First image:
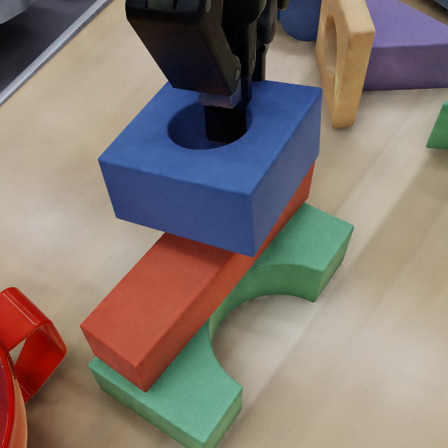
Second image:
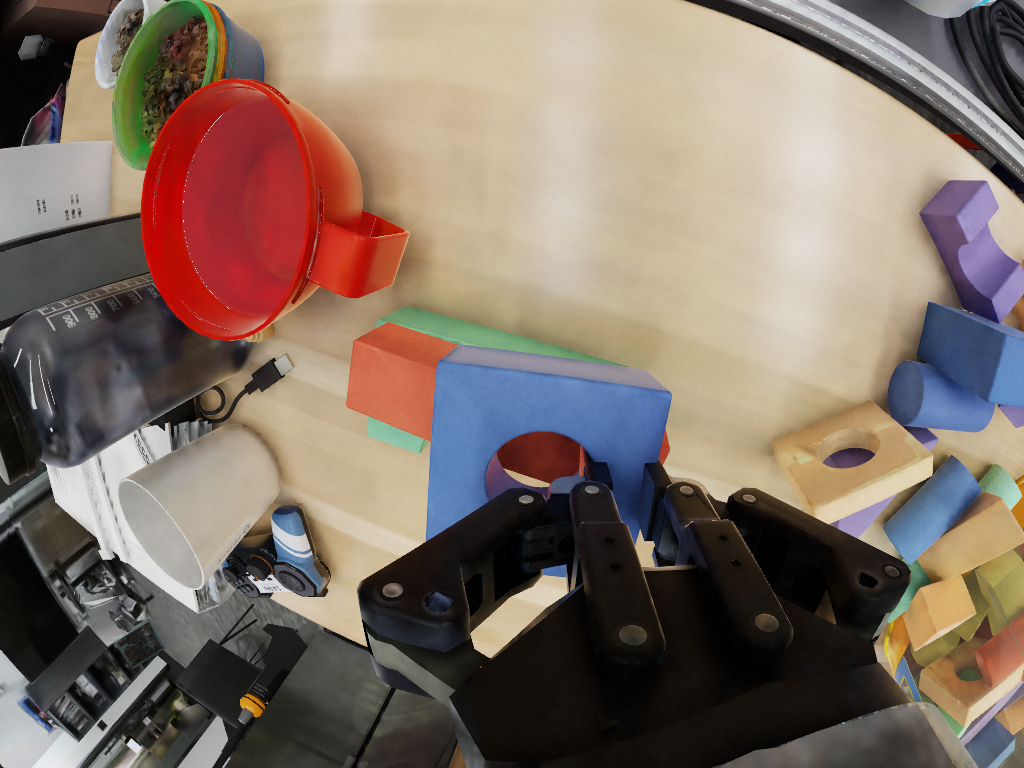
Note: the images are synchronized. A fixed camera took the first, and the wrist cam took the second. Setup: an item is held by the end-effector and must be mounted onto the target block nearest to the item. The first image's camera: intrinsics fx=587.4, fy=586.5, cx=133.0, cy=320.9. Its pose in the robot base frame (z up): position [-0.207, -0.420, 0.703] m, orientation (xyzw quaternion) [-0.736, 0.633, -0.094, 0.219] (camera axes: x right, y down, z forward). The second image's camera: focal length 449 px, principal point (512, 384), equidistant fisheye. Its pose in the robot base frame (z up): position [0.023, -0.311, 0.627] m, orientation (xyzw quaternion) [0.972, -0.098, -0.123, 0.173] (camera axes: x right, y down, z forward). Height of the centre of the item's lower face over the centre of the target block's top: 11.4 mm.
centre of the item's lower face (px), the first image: (217, 186)
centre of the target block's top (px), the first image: (204, 235)
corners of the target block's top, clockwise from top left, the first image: (259, 124), (319, 152), (138, 367), (78, 324)
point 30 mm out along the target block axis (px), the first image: (202, 197)
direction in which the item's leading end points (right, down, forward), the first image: [0.20, 0.60, 0.77]
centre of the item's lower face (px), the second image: (541, 445)
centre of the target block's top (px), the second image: (495, 430)
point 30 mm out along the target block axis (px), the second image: (477, 466)
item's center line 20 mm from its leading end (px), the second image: (541, 465)
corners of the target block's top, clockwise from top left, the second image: (351, 340), (672, 449), (638, 514), (344, 409)
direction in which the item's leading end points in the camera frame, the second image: [0.06, -0.24, 0.97]
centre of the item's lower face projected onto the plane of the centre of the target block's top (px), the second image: (545, 432)
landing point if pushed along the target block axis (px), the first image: (217, 200)

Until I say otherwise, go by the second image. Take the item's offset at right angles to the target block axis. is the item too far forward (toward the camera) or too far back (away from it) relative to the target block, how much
too far forward, 8.3 mm

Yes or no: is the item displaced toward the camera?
Yes

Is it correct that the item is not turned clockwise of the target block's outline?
Yes

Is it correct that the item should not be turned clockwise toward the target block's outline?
No

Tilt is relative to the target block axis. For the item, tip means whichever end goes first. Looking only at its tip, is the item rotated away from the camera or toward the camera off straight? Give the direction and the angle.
Away from the camera, 10°

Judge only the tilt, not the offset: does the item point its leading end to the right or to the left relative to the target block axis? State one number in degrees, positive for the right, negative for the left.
-5

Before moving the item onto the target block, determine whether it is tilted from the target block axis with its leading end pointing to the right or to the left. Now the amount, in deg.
left, 5°

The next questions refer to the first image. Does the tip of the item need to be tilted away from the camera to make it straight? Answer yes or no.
yes

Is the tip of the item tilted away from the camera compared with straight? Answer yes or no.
no

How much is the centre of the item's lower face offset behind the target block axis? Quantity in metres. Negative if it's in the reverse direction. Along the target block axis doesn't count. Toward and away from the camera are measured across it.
0.0205

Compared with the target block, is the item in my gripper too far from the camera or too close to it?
It's too far from the camera.
